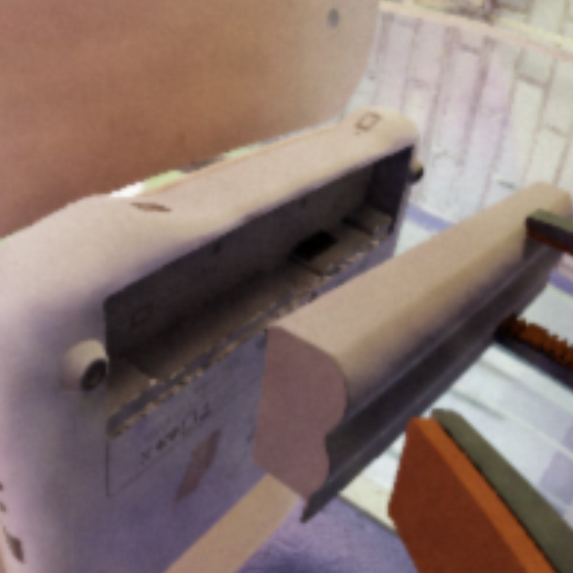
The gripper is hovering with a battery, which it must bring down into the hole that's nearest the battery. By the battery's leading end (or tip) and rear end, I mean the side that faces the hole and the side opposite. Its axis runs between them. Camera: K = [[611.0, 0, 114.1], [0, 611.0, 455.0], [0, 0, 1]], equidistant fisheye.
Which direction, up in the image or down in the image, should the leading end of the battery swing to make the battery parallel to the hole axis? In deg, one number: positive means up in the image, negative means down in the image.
1
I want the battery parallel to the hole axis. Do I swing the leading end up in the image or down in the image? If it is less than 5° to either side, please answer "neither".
neither
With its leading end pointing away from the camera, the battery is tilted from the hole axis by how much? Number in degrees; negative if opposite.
7
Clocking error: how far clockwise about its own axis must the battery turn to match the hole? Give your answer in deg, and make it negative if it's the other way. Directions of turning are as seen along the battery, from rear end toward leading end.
-1
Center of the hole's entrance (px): [302, 250]
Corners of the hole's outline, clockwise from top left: [101, 297], [413, 142], [391, 233], [105, 444]
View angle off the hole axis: 68°
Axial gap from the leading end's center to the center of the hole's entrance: 51.2 mm
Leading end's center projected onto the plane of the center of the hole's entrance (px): [317, 215]
